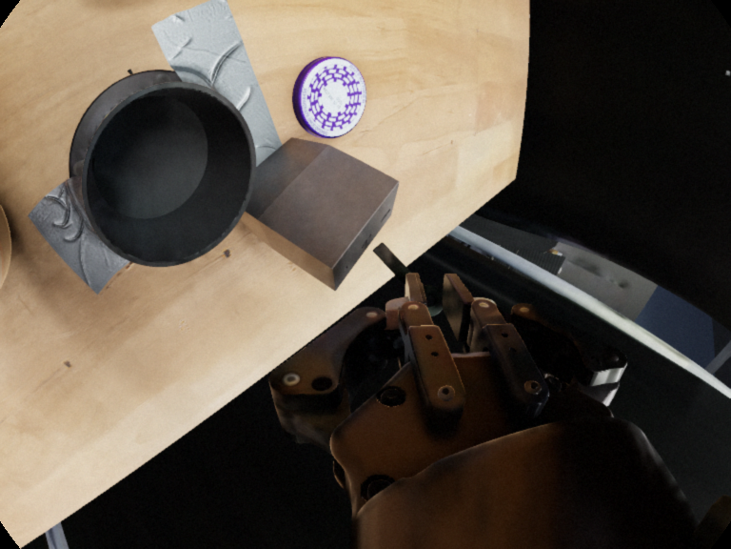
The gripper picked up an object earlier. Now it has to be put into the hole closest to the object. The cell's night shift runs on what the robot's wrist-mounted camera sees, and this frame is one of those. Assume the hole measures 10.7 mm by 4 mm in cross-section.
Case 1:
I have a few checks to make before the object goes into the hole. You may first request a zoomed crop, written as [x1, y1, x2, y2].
[350, 200, 450, 300]
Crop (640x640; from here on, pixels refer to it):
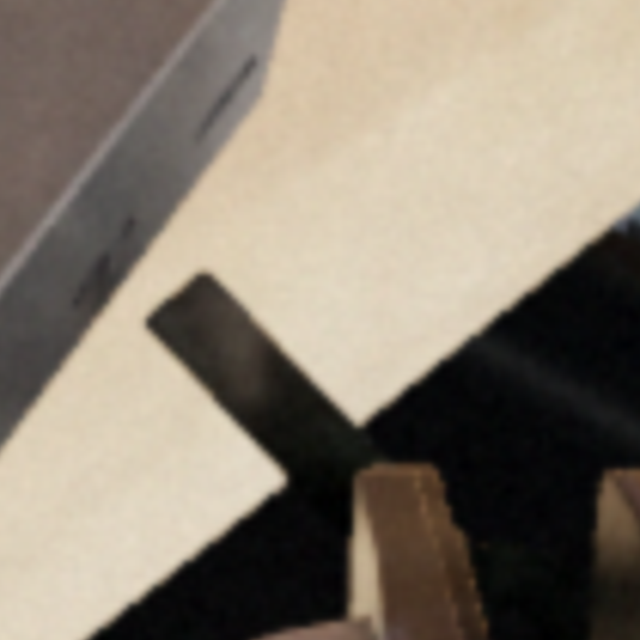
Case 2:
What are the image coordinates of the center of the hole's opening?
(105, 258)
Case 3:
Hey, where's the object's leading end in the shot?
(171, 293)
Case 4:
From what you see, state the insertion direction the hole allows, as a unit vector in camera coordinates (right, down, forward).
[-0.83, -0.53, 0.15]
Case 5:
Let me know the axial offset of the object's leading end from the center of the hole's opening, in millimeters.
7.3
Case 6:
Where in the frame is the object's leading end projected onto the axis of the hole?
(170, 298)
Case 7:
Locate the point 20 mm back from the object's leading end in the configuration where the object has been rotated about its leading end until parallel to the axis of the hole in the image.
(355, 406)
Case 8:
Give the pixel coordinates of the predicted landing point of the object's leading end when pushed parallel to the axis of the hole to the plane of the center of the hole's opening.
(106, 253)
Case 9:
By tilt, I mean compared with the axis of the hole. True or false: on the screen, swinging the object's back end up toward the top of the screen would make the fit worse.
False
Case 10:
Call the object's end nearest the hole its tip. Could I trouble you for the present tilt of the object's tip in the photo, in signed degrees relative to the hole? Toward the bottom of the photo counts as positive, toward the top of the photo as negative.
-14°
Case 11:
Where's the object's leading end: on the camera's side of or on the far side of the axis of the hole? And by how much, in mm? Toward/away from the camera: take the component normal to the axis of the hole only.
Unclear from this view: somewhere between 12.0 mm to the camera's side and 1.0 mm to the far side. A closer look or another angle would help.
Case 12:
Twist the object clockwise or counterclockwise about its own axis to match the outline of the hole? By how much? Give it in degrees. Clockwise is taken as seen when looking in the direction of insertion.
Can't tell exactly from this view: somewhere between 37° clockwise and 4° clockwise. I'd look again from closer, or from another side.
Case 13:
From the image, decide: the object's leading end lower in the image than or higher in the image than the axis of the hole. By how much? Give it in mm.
0.5 mm higher
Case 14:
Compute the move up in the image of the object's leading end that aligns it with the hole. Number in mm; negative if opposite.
-0.5
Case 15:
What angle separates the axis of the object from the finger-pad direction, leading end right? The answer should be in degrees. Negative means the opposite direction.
-43
